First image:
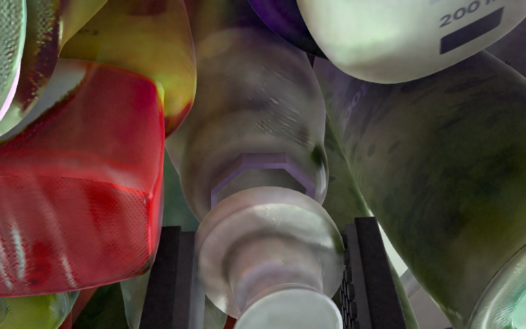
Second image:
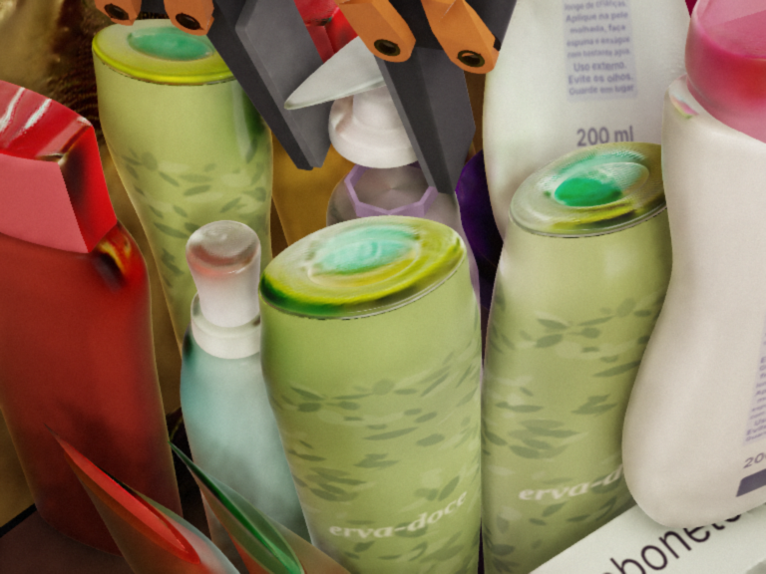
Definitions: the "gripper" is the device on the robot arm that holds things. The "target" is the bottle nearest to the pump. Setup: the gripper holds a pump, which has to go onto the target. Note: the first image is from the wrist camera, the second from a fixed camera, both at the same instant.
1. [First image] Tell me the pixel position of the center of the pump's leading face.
[266, 247]
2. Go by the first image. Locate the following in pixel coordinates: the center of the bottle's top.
[263, 208]
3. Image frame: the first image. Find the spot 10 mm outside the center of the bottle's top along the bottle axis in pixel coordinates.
[266, 233]
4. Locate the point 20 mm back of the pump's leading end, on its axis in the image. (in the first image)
[275, 309]
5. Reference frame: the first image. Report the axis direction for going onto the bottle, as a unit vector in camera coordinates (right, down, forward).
[-0.08, -0.51, 0.86]
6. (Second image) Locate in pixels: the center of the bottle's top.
[391, 180]
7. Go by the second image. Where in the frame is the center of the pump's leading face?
[386, 131]
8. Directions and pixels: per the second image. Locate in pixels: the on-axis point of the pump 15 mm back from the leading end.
[382, 88]
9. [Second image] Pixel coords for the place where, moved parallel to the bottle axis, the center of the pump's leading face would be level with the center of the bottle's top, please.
[391, 175]
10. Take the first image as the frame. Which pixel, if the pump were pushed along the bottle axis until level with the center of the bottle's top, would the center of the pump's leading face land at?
[260, 202]
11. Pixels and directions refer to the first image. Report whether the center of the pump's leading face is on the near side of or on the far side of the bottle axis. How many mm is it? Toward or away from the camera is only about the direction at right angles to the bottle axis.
near side, 1.6 mm
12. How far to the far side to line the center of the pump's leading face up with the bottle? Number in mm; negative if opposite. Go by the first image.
+1.6
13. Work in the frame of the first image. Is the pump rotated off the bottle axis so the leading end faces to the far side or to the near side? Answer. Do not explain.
far side
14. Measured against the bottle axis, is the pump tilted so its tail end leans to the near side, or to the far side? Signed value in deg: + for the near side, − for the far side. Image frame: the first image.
+2
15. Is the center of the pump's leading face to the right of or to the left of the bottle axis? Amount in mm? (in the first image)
left, 0.5 mm
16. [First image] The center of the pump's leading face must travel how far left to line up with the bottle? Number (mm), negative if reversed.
-0.5
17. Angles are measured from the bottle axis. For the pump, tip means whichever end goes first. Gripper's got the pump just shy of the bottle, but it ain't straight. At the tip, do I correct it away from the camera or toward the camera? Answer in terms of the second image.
Away
